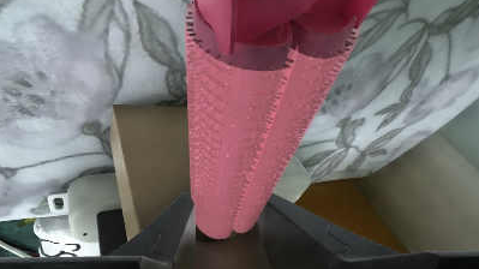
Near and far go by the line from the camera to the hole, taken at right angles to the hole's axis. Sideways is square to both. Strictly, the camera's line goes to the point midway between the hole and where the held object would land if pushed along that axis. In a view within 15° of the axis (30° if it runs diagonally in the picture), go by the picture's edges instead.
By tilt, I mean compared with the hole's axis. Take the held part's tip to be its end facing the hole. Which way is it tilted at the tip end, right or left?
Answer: right
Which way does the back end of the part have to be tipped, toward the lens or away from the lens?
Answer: Away from the lens
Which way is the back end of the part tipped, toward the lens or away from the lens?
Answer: Toward the lens
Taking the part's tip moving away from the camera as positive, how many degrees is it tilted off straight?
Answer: 20°
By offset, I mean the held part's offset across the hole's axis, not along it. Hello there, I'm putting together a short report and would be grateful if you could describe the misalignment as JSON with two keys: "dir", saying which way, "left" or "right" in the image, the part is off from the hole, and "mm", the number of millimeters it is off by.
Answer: {"dir": "right", "mm": 5}
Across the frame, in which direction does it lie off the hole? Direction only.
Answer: right
